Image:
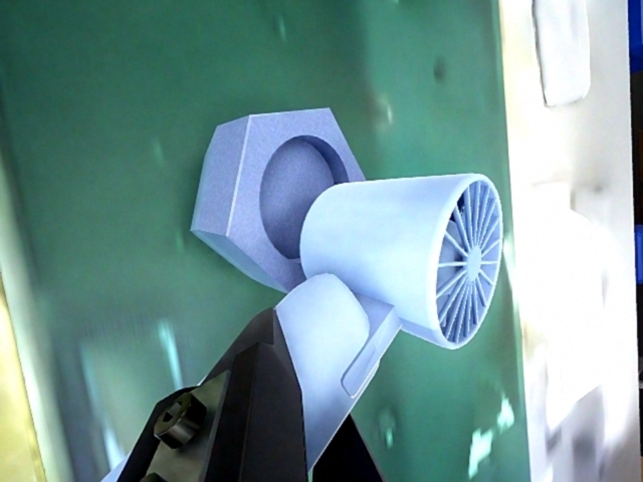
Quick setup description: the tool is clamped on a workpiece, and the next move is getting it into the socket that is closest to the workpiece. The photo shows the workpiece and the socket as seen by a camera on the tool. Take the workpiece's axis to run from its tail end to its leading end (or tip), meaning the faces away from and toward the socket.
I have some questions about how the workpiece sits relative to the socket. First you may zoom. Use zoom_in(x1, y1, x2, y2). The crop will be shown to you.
zoom_in(180, 30, 550, 400)
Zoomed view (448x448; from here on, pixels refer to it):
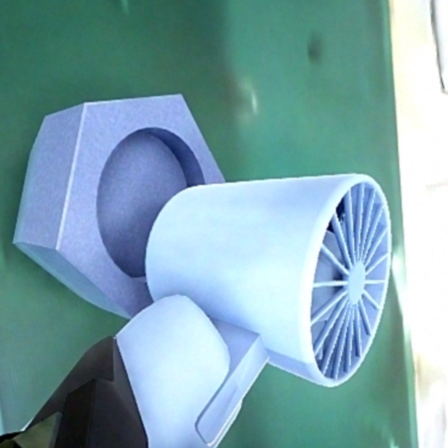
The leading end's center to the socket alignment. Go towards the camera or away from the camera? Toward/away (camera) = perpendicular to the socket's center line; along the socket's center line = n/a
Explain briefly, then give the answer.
Leading end at (198,256), socket at (160,207)
Gap along the axis ≈ 12.4 mm
Pushed straight in, it lands at (174,252)
Its miss has a component of 18.2 px away from the camera
Scale that way ≈ 1.79 px/mm
Offset = 18.2 / 1.79 = 10.2 mm
So: Towards
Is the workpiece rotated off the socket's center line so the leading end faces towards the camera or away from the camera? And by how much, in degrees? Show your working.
Leading end at (198,256)
50 mm back along its center line: (335,279)
If it were straight, that would be at (341,279)
The difference has a component of 4.7 px towards the camera
At about 1.18 px/mm, that's 4.7 / 1.18 = 4.0 mm
Its tail end leans asin(4.0 / 50) = 5° that way, so its leading end points away from the camera
So: 5 deg away
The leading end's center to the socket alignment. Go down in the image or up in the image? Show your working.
Leading end at (198,256), socket at (160,207)
Gap along the axis ≈ 12.4 mm
Pushed straight in, it lands at (174,252)
Its miss has a component of 43.2 px down in the image
Scale that way ≈ 2.59 px/mm
Offset = 43.2 / 2.59 = 16.7 mm
So: Up
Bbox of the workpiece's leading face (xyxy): [143, 186, 240, 324]
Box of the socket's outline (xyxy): [96, 127, 207, 282]
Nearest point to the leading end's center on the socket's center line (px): (185,208)
